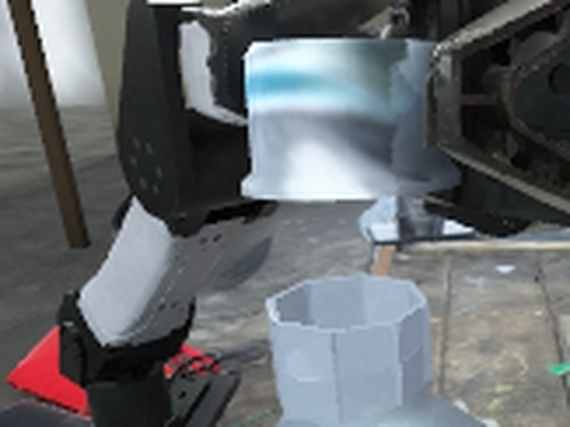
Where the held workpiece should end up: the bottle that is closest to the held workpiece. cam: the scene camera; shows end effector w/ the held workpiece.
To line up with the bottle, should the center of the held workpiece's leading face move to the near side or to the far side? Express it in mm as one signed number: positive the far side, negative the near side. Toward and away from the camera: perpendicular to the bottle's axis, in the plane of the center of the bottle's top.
+9.1

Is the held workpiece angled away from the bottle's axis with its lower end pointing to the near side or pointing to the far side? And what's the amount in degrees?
7.8° to the near side

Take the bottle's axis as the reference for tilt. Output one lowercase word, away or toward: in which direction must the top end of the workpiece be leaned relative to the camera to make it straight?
toward

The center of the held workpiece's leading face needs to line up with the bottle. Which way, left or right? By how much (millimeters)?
3.2 mm left

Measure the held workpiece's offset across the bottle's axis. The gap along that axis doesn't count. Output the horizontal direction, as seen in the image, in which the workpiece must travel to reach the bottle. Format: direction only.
left
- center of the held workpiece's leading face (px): (356, 186)
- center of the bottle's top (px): (347, 299)
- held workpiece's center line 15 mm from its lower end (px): (345, 89)
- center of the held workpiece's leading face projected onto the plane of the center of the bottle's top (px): (368, 316)
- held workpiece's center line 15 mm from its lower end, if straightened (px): (347, 90)
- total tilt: 7.8°
